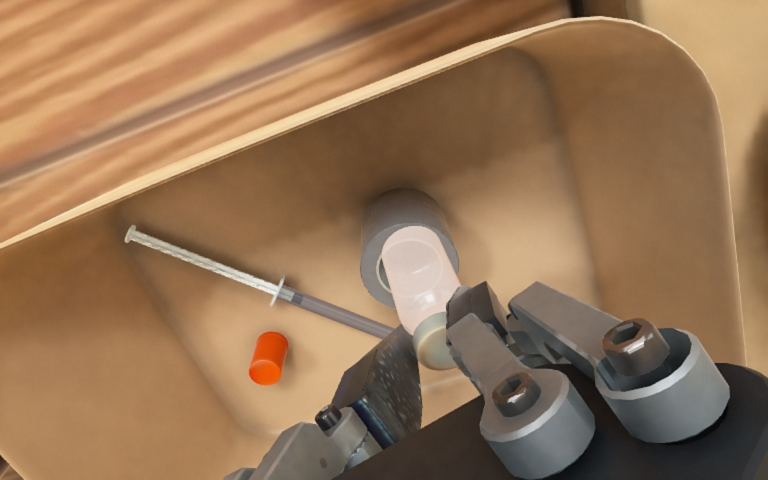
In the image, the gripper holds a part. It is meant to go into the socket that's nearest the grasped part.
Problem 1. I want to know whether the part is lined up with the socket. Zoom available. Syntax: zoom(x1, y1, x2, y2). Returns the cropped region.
zoom(280, 90, 620, 430)
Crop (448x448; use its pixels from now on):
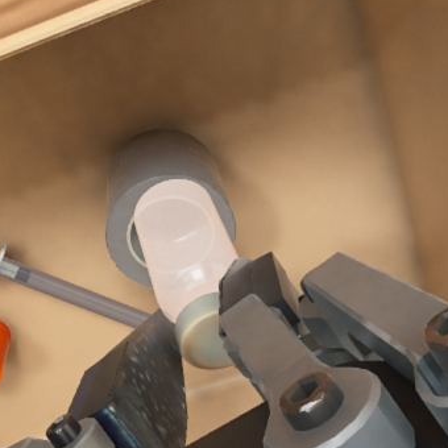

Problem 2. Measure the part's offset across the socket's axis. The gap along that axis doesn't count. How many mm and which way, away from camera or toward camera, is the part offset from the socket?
16.8 mm toward the camera.

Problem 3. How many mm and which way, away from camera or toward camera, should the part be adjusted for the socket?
16.8 mm away from the camera.

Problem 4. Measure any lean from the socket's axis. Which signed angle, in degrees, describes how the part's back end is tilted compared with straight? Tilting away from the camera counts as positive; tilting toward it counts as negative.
+11°

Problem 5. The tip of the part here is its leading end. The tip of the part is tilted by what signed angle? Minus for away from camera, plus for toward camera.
+11°

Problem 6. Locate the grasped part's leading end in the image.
x=172, y=209

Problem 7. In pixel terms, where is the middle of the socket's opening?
x=171, y=235

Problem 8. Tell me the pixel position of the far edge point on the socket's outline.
x=176, y=270

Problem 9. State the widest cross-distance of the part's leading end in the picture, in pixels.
79

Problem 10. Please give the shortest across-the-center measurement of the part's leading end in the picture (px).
62

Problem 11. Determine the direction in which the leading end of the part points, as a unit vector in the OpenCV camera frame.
[-0.18, -0.57, 0.80]

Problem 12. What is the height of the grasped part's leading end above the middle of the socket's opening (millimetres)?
15.5

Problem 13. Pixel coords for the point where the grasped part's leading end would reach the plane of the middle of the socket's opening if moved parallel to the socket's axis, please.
x=168, y=187

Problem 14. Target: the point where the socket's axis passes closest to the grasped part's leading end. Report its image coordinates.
x=174, y=260
